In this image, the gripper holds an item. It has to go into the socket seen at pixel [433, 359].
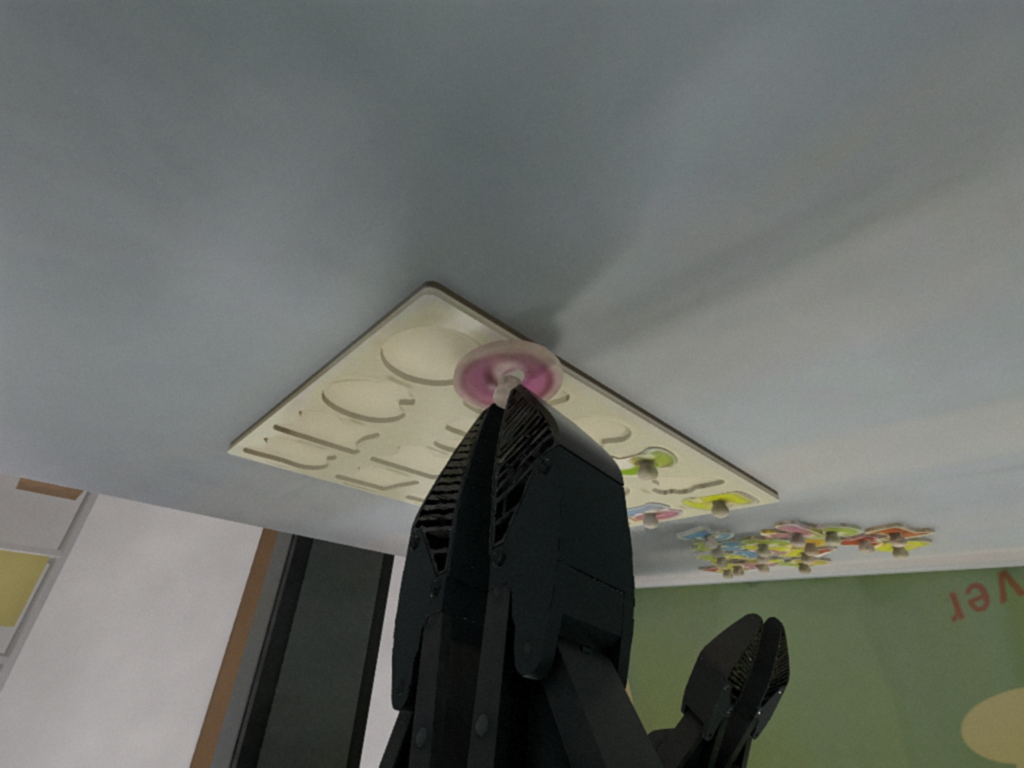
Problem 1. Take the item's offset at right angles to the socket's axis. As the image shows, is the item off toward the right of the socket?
Yes
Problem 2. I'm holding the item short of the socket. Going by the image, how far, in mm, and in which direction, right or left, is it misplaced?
29 mm, right
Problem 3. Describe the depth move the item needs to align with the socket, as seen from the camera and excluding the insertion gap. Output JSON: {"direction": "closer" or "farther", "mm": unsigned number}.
{"direction": "farther", "mm": 6}
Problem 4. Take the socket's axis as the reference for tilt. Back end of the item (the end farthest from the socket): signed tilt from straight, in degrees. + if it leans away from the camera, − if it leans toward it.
-6.6°
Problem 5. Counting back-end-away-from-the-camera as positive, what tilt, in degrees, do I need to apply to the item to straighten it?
6.6 degrees
